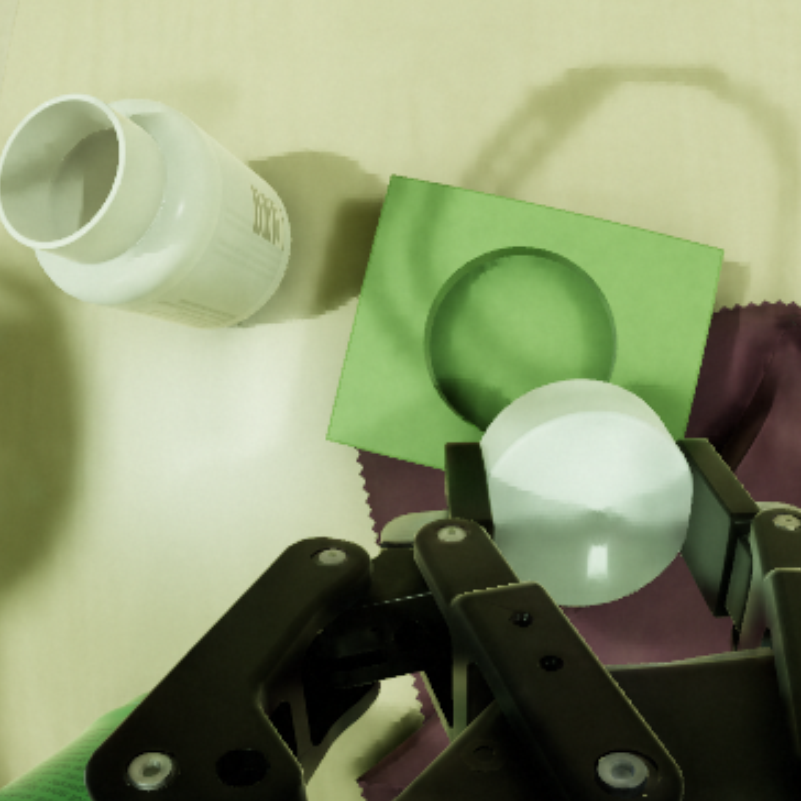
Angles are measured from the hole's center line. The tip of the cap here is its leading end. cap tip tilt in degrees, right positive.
-7
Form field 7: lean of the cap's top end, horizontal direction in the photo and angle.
Right, 7°
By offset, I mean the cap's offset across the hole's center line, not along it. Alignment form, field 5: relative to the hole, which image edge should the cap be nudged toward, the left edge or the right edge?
Left edge
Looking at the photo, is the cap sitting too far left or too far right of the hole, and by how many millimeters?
Too far right, 12 mm
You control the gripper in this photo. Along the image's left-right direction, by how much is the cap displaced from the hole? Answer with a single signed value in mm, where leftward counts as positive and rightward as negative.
-12 mm
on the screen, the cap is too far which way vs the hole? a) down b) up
a
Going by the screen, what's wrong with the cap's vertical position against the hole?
It's low
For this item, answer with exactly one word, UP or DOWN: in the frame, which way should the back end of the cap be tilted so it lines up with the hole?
UP
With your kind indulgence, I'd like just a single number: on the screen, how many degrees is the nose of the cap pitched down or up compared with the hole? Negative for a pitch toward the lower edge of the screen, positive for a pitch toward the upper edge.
+22°
